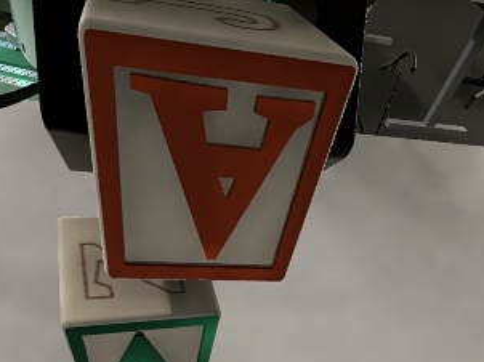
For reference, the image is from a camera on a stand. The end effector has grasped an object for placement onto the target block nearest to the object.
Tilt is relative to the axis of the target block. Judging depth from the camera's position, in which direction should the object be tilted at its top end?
Toward the camera's position
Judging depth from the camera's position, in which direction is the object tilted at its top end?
Away from the camera's position
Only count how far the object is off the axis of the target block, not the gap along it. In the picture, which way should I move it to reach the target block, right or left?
left
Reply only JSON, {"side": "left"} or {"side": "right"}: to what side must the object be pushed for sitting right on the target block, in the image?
{"side": "left"}
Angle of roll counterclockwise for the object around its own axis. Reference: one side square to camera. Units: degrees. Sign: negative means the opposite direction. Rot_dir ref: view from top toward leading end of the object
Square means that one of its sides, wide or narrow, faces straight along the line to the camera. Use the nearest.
9
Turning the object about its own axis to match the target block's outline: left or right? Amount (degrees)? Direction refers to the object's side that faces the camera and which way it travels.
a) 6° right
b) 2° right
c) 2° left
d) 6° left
a
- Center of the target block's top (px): (135, 261)
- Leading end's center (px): (189, 232)
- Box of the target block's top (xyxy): [55, 211, 224, 327]
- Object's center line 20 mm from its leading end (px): (201, 106)
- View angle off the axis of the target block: 48°
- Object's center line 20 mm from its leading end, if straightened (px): (202, 114)
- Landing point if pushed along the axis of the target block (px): (186, 264)
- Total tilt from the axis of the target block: 7°
